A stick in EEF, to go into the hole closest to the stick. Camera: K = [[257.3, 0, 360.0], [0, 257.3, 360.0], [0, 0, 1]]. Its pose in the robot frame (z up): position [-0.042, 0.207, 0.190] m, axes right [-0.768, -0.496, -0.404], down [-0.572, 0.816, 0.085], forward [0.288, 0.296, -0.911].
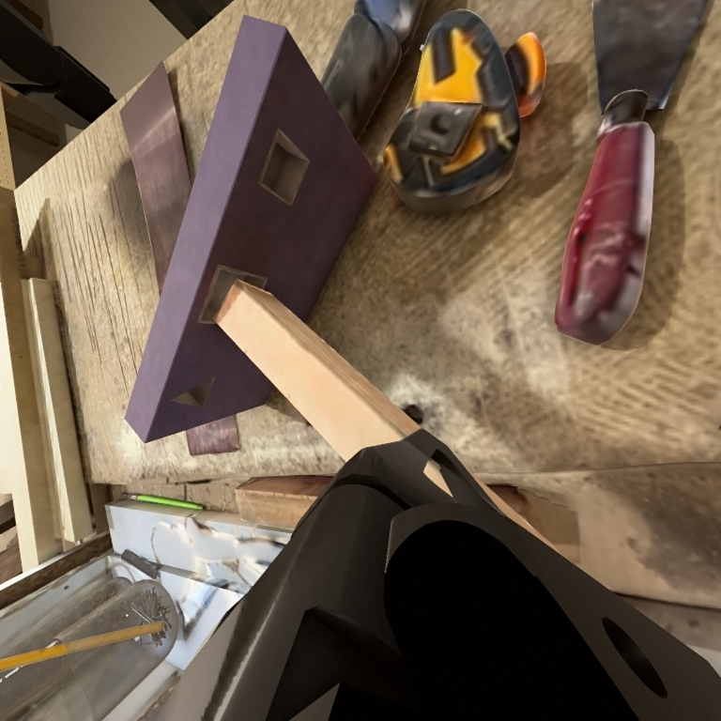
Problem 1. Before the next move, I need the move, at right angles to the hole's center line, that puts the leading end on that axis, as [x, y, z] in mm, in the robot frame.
[0.0, -1.0, 2.8]

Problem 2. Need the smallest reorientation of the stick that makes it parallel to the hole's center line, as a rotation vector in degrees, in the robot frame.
[0, -3, 3]

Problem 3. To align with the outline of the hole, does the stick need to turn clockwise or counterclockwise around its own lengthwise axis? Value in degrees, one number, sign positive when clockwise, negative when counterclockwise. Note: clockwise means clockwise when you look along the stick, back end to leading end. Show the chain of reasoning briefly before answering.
Across its leading end, its midline runs from (232, 323) to (255, 286)
Matched to the hole, that would run from (235, 323) to (252, 285)
So it's rolled about 8° clockwise
Answer: -8

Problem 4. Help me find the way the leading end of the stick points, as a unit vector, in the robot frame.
[1.00, -0.06, -0.06]

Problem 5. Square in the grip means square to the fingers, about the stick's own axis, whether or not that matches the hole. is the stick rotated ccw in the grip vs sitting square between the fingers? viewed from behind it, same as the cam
no

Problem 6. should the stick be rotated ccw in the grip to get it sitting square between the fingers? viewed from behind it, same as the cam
yes

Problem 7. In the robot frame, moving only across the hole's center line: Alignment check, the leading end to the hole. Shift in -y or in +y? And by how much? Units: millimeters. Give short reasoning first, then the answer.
Move down in the image ≈ 0.3 mm, along [0.00, 0.91, 0.42]
Move away from the camera ≈ -2.9 mm, along [0.00, 0.42, -0.91]
y: 0.3 × 0.91 + -2.9 × 0.42 = -0.9 mm
Answer: -y, 0.9 mm

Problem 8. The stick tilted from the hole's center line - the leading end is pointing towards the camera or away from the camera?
Away

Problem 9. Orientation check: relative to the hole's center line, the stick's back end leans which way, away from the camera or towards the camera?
Towards

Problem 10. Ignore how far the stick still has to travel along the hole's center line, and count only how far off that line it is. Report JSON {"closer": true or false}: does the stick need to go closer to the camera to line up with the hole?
{"closer": true}

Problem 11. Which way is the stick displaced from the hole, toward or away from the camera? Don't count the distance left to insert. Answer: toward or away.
away

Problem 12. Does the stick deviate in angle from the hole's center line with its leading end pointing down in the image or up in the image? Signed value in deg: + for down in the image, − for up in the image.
-4

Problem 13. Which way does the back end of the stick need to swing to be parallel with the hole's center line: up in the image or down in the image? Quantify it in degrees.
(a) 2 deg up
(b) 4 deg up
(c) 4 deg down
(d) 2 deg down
b

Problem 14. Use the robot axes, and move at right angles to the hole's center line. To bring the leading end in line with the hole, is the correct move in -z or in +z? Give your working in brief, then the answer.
Move down in the image ≈ 0.3 mm, along [0.00, 0.91, 0.42]
Move away from the camera ≈ -2.9 mm, along [0.00, 0.42, -0.91]
z: 0.3 × 0.42 + -2.9 × -0.91 = 2.8 mm
Answer: +z
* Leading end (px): (243, 305)
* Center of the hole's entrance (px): (235, 299)
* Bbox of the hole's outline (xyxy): [200, 267, 265, 323]
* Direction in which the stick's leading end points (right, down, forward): [-0.71, -0.62, 0.32]
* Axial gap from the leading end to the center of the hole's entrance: 4.7 mm
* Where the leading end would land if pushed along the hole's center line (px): (238, 301)
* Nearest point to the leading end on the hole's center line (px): (240, 303)
